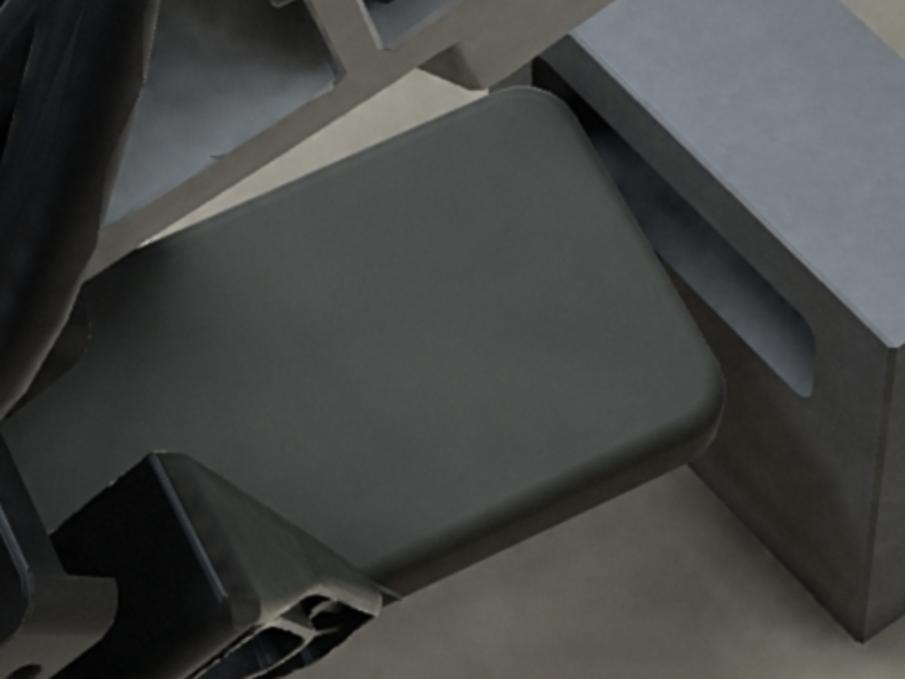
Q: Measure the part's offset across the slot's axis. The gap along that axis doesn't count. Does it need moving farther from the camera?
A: No.

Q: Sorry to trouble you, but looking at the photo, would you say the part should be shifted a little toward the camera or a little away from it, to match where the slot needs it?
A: toward

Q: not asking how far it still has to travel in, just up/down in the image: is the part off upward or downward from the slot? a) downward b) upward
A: a

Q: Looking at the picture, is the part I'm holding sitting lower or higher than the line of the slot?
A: lower

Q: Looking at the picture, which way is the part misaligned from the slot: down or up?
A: Down

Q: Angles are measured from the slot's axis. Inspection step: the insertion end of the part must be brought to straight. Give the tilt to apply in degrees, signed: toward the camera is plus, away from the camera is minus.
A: -8°

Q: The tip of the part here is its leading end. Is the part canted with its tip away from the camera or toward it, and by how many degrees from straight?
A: Tip toward the camera, 8°

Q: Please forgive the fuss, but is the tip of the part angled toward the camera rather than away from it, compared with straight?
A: Yes

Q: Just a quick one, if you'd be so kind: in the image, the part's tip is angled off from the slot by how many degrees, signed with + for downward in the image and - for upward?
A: +7°

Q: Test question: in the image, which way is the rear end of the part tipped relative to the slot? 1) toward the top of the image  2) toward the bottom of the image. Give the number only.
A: 1
